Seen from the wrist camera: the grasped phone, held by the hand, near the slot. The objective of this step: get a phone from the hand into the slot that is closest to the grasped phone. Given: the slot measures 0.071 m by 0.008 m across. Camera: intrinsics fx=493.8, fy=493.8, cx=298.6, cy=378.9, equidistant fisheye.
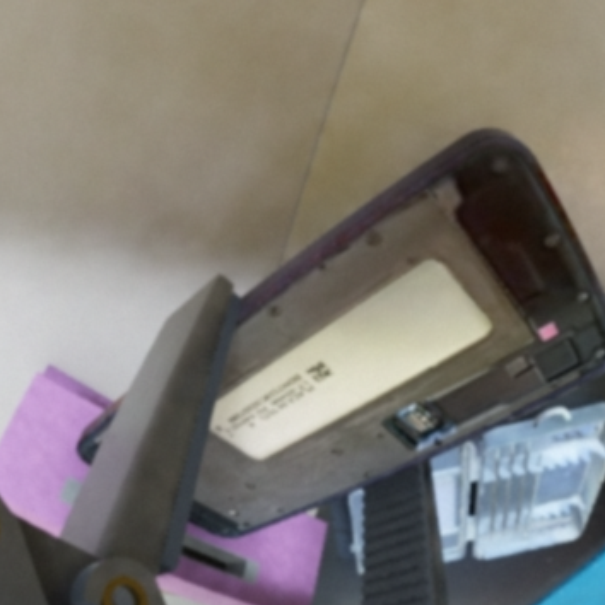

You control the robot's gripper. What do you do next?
Tilt the phone's back end 3 degrees toward the bottom of the picture and 14 degrees toward the viewer, pivoting on its leading end. Shift the phone 15.4 mm toward the bottom of the picture and 1.8 mm away from the viewer. Then guide it straight in.
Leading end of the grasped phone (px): x=154, y=495
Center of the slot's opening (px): x=166, y=536
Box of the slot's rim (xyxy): [74, 485, 247, 578]
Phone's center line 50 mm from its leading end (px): x=249, y=443
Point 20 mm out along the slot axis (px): x=188, y=530
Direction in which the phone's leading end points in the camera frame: [-0.74, 0.45, 0.51]
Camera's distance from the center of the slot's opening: 18.6 cm
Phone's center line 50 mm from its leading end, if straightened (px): x=221, y=462
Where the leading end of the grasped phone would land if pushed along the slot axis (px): x=146, y=498
